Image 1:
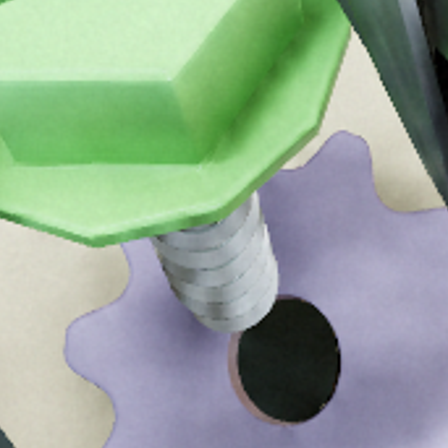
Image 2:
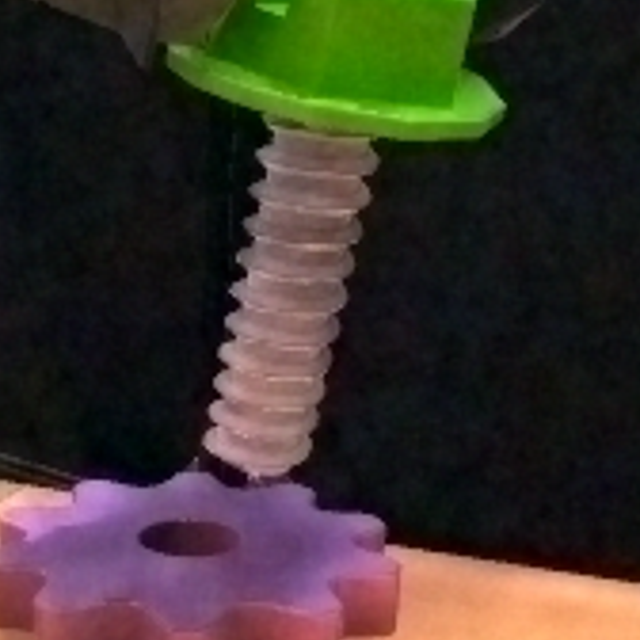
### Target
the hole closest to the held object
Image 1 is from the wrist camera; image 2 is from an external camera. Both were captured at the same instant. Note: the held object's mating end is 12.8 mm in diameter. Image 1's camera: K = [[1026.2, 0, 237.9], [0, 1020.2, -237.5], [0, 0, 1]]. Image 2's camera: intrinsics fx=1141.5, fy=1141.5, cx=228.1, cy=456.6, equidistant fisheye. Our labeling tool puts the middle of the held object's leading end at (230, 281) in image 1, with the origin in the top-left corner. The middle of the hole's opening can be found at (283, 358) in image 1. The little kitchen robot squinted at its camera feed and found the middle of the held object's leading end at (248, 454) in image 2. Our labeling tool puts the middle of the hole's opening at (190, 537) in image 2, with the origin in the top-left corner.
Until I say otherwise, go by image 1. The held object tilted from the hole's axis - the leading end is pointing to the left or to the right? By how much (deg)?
right, 1°
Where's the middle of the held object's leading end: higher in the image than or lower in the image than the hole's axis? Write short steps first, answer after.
Leading end at (230, 281), hole at (283, 358)
Gap along the axis ≈ 12.8 mm
Pushed straight in, it lands at (245, 288)
Its miss has a component of 70.1 px toward the top of the picture
Scale that way ≈ 9.49 px/mm
Offset = 70.1 / 9.49 = 7.4 mm
=> higher
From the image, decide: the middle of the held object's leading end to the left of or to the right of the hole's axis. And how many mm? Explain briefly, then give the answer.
Leading end at (230, 281), hole at (283, 358)
Gap along the axis ≈ 12.8 mm
Pushed straight in, it lands at (245, 288)
Its miss has a component of 37.0 px to the left
Scale that way ≈ 8.31 px/mm
Offset = 37.0 / 8.31 = 4.5 mm
=> left, 4.5 mm
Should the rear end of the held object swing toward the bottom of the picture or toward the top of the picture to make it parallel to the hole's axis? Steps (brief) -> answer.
Leading end at (230, 281)
30 mm back along its center line: (182, 142)
If it were straight, that would be at (181, 257)
The difference has a component of 117.3 px toward the top of the picture
At about 12.03 px/mm, that's 117.3 / 12.03 = 9.8 mm
Its rear end leans asin(9.8 / 30) = 19° that way, so its leading end points toward the bottom of the picture
=> down
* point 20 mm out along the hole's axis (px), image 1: (264, 357)
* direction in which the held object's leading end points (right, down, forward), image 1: [0.14, 0.75, 0.64]
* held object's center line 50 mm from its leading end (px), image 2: (332, 46)
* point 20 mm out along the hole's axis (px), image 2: (193, 384)
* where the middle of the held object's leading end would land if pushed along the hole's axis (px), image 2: (245, 553)
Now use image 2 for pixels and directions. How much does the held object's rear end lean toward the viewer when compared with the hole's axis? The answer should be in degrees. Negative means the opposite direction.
17
